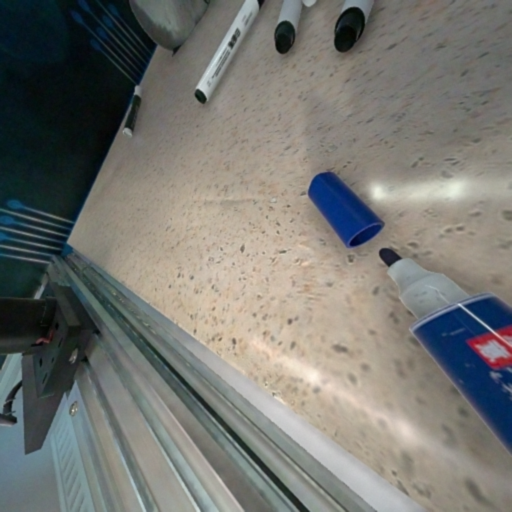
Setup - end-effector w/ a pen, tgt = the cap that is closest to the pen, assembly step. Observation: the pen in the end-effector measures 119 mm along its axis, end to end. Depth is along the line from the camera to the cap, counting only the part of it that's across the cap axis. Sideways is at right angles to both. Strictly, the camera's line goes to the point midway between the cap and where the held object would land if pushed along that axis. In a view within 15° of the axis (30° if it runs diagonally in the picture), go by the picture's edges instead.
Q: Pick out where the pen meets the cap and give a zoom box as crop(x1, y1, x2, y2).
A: crop(290, 170, 460, 340)
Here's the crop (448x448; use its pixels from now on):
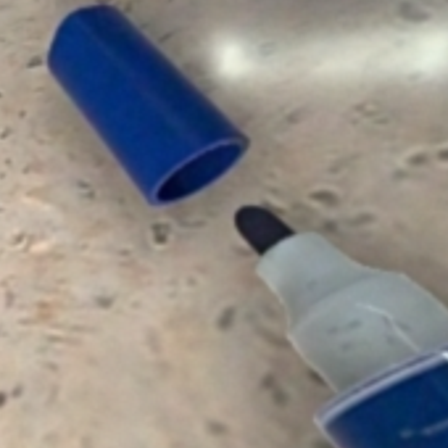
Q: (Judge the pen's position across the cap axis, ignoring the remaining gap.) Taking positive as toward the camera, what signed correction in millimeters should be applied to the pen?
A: -5 mm
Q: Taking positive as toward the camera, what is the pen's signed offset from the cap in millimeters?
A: +5 mm
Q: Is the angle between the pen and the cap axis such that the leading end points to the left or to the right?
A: Left
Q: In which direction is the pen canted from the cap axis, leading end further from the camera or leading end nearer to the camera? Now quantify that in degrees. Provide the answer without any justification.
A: Further, 13 degrees
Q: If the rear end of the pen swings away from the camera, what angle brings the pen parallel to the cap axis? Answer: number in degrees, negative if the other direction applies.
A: 13
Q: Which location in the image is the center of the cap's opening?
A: (197, 174)
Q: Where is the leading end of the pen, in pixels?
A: (240, 208)
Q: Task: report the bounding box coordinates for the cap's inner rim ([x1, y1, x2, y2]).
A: [157, 143, 240, 201]
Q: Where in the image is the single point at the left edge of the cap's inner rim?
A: (158, 200)
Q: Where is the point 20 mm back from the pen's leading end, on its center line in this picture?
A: (378, 343)
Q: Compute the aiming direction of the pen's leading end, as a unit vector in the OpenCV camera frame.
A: [-0.21, -0.70, 0.68]
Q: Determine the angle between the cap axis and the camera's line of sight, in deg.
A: 71 degrees
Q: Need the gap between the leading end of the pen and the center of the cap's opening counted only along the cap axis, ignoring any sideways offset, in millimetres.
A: 9 mm
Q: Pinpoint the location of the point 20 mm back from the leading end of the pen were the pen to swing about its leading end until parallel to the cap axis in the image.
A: (368, 352)
